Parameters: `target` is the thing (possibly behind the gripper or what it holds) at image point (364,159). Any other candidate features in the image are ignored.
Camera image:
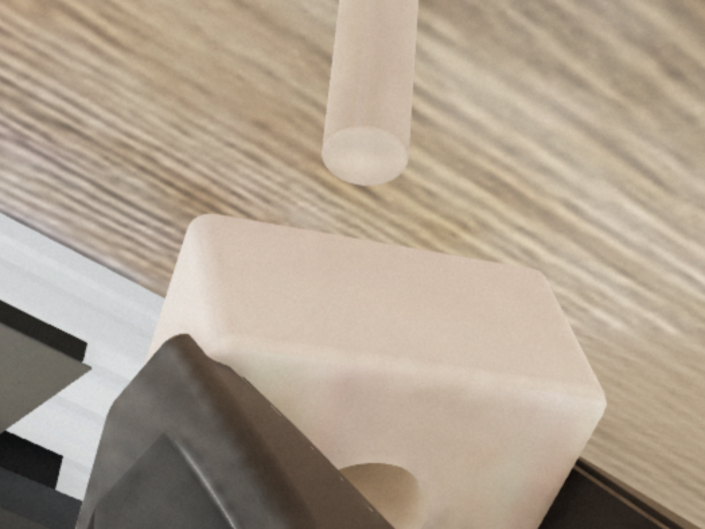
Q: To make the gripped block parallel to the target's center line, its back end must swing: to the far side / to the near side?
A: Far side

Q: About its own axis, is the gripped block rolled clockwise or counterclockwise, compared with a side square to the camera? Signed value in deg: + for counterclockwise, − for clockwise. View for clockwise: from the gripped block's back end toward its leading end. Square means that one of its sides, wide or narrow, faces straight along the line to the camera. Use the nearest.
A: -29.9

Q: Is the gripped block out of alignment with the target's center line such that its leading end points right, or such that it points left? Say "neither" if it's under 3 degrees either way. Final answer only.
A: Left

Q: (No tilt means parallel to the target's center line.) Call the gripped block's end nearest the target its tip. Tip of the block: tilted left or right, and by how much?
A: Left by 14.3°

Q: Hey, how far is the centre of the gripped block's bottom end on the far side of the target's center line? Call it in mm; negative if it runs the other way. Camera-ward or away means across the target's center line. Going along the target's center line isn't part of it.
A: -6.6

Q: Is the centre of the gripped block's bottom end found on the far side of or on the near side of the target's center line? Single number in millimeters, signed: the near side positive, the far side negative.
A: 6.6

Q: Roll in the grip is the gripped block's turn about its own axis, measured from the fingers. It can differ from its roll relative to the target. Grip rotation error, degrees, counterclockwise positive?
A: +10.0°

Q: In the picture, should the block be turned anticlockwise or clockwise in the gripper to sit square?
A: clockwise

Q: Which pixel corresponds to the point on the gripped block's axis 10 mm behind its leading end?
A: [344, 464]

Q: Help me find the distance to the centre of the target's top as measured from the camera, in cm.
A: 13.9 cm

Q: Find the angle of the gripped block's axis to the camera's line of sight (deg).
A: 42.6

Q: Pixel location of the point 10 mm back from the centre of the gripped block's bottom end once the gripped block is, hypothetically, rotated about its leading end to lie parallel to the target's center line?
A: [310, 487]

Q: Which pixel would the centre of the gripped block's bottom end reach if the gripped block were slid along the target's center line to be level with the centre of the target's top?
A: [350, 111]
